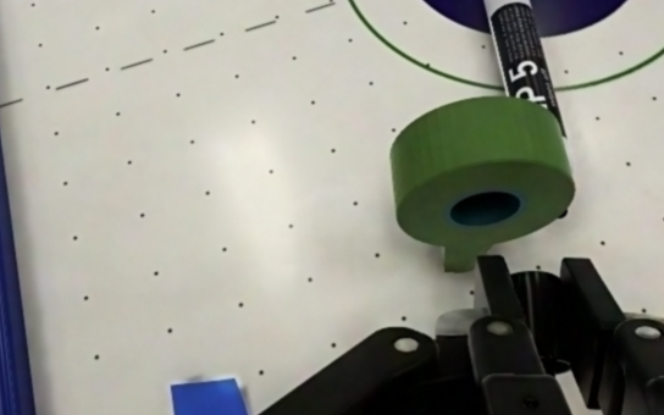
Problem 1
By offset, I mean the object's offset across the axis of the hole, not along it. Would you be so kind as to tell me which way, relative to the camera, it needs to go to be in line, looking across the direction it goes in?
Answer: Away from the camera

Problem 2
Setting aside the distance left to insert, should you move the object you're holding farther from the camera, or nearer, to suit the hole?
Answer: Farther

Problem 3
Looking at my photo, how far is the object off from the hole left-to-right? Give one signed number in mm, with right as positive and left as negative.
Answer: +8 mm

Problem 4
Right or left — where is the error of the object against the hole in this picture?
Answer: Right

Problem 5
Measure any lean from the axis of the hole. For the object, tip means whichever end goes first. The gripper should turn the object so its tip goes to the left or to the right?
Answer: So the tip goes to the left.

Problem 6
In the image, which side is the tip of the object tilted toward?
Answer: Right

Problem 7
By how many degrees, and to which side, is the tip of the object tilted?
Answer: 7° to the right
